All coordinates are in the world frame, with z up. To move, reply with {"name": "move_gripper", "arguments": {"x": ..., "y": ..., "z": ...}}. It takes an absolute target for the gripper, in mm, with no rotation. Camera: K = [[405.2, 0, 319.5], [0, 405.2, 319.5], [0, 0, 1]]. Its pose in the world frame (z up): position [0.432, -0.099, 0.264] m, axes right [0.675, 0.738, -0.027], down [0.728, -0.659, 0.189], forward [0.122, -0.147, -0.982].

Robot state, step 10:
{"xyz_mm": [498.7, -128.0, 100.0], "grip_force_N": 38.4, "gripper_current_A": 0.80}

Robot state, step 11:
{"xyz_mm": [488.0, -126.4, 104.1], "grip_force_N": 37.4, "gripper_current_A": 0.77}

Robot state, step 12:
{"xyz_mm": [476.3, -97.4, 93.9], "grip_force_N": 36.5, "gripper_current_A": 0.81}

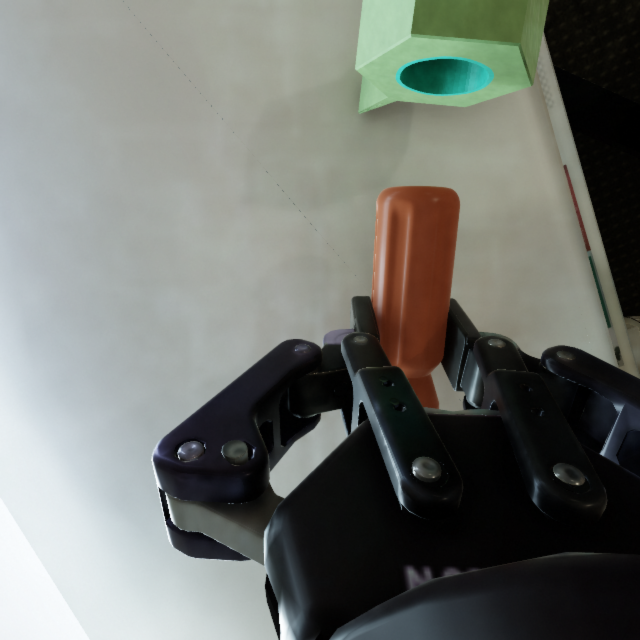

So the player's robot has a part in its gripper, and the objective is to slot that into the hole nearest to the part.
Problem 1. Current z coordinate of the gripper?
93.9

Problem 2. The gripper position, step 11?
[488.0, -126.4, 104.1]

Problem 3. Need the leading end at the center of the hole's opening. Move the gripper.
{"name": "move_gripper", "arguments": {"x": 452.8, "y": -63.7, "z": 85.3}}

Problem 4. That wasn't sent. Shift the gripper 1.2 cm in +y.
{"name": "move_gripper", "arguments": {"x": 476.3, "y": -85.4, "z": 93.9}}
